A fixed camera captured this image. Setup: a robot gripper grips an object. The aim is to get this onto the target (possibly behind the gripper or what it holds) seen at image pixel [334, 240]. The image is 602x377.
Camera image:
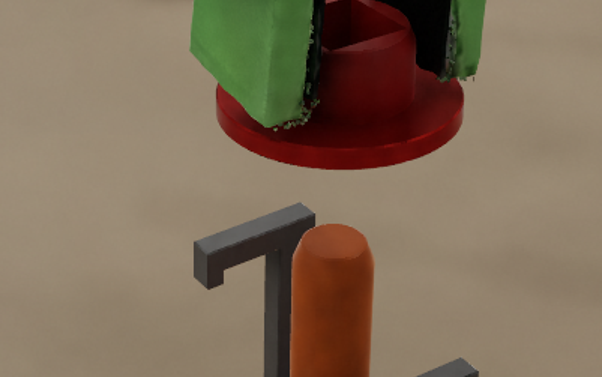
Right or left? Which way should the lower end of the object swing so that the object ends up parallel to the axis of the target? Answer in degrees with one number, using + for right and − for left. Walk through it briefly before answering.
Lower end at (339, 113)
10 mm back along its center line: (340, 57)
If it were straight, that would be at (341, 60)
The difference has a component of 0.9 px left
At about 6.27 px/mm, that's 0.9 / 6.27 = 0.1 mm
Its top leans asin(0.1 / 10) = 1° that way, so its lower end points right
=> -1
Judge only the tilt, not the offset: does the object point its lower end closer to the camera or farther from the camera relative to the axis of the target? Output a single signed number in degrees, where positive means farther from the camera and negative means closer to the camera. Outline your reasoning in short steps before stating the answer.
Lower end at (339, 113)
10 mm back along its center line: (340, 57)
If it were straight, that would be at (341, 60)
The difference has a component of 2.5 px farther from the camera
At about 3.15 px/mm, that's 2.5 / 3.15 = 0.8 mm
Its top leans asin(0.8 / 10) = 5° that way, so its lower end points closer to the camera
=> -5
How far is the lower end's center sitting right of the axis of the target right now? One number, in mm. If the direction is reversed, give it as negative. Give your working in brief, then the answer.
Lower end at (339, 113), target at (334, 240)
Gap along the axis ≈ 25.1 mm
Pushed straight on, it lands at (335, 241)
Its miss has a component of 1.4 px right
Scale that way ≈ 5.95 px/mm
Offset = 1.4 / 5.95 = 0.2 mm
=> 0.2
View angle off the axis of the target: 56°
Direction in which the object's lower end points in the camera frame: [-0.02, 0.85, 0.52]
